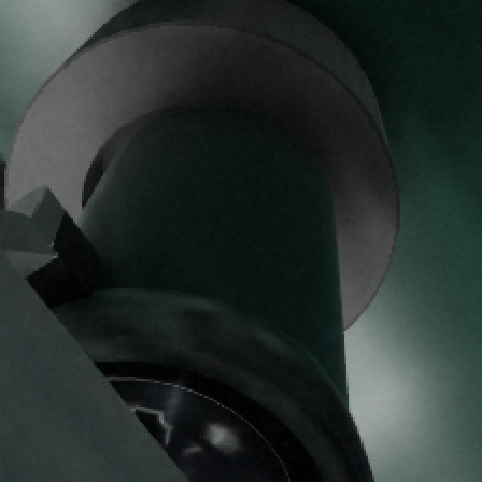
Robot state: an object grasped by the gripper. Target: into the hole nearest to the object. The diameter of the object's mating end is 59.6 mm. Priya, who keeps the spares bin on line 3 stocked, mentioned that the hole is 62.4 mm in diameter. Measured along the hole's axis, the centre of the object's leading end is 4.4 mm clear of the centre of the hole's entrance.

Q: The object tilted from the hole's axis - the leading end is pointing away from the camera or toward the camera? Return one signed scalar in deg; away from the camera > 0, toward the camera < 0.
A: 0

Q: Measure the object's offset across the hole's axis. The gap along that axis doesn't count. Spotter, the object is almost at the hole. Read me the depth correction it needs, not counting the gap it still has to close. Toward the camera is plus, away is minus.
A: -5.8 mm

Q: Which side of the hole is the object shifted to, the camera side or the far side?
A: The camera side, 5.8 mm.
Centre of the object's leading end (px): [217, 209]
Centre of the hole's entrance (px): [196, 215]
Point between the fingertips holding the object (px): [162, 399]
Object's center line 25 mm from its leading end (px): [205, 259]
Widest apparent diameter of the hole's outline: 235 px
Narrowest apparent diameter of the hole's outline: 207 px
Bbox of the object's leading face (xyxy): [107, 103, 331, 305]
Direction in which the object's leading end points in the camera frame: [0.12, -0.34, 0.93]
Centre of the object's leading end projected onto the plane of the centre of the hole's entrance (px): [219, 201]
